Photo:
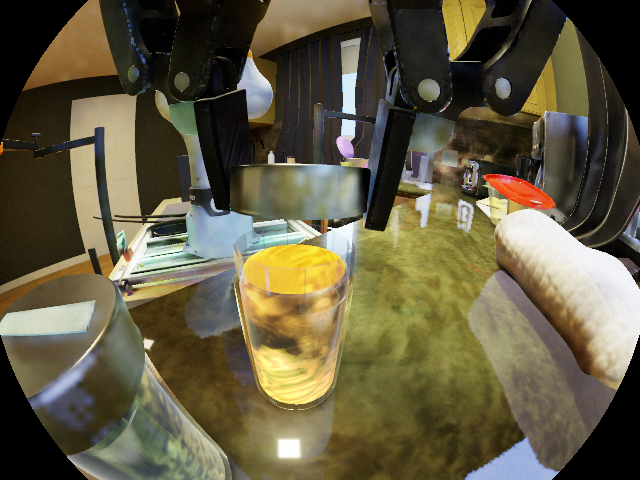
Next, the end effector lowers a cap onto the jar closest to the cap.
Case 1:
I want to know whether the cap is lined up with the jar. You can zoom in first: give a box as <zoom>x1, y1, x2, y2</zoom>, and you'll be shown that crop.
<zoom>220, 90, 430, 300</zoom>
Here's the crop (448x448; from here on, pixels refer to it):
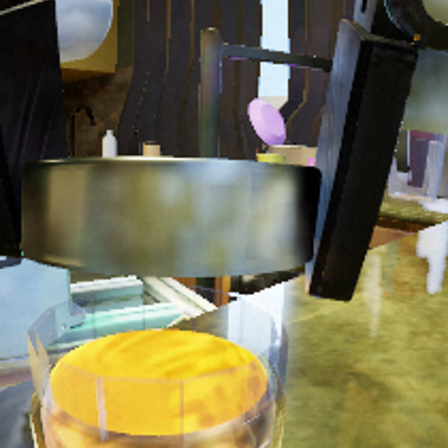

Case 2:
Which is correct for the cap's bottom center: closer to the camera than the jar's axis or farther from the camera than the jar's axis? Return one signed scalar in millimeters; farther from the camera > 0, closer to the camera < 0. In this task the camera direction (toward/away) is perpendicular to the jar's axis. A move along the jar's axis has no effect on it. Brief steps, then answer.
Bottom at (168, 243), jar at (157, 321)
Gap along the axis ≈ 11.0 mm
Pushed straight on, it lands at (168, 311)
Its miss has a component of 9.7 px farther from the camera
Scale that way ≈ 2.19 px/mm
Offset = 9.7 / 2.19 = 4.4 mm
So: 4.4

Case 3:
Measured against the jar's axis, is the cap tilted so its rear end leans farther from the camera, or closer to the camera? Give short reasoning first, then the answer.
If it were straight, the cap would be seen about 78° from end-on
It's seen about 81° from end-on
Its rear end leans 81 - 78 = 3° farther from the camera, so its bottom points closer to the camera
So: farther

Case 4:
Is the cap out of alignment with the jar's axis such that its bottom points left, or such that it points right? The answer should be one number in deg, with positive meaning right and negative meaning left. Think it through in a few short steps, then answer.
Bottom at (168, 243)
10 mm back along its center line: (169, 178)
If it were straight, that would be at (168, 179)
The difference has a component of 1.1 px right
At about 6.65 px/mm, that's 1.1 / 6.65 = 0.2 mm
Its rear end leans asin(0.2 / 10) = 1° that way, so its bottom points left
So: -1
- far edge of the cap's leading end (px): (167, 225)
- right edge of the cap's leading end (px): (312, 248)
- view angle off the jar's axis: 69°
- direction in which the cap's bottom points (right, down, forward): [-0.04, 0.95, 0.31]
